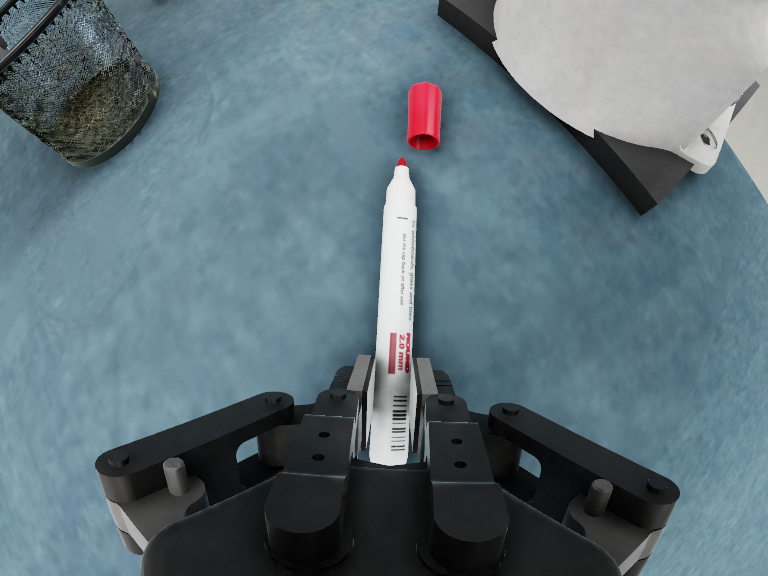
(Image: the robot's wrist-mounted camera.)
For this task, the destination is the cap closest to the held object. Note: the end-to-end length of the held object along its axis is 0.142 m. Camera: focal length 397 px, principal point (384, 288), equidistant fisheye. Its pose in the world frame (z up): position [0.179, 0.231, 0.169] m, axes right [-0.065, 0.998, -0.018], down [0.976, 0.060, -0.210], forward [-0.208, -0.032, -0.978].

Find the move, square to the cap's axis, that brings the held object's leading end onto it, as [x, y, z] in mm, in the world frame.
[0.1, 9.5, 2.1]
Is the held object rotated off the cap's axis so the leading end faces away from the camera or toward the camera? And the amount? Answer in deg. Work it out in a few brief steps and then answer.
If it were straight, the held object would be seen about 59° from end-on
It's seen about 58° from end-on
Its back end leans 59 - 58 = 1° toward the camera, so its leading end points away from the camera
=> Away, 1°
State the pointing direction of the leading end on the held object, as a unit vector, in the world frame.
[-1.00, -0.01, -0.02]
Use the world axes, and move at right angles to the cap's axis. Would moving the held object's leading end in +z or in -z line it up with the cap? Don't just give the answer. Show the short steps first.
Move right ≈ 9.6 mm, along [0.01, 1.00, 0.02]
Move away from the camera ≈ -1.9 mm, along [0.00, 0.02, -1.00]
z: 9.6 × 0.02 + -1.9 × -1.0 = 2.1 mm
=> +z
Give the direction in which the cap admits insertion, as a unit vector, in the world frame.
[-1.00, 0.01, 0.00]
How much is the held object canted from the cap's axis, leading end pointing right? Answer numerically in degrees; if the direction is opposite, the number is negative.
-1
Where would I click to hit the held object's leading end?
(402, 158)
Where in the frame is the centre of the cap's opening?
(423, 142)
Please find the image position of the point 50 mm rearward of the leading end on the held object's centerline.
(398, 259)
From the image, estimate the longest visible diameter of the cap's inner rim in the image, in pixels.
28 px
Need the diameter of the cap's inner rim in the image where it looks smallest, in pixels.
15 px
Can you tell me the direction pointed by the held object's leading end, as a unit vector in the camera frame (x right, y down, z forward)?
[0.05, -0.97, 0.23]
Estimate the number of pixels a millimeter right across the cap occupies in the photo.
2.1
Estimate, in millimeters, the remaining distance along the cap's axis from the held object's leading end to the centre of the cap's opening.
8.5 mm
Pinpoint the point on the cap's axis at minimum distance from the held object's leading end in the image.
(422, 157)
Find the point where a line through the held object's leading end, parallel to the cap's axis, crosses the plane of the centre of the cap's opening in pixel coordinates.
(403, 143)
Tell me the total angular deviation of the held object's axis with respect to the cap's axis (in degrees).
2°
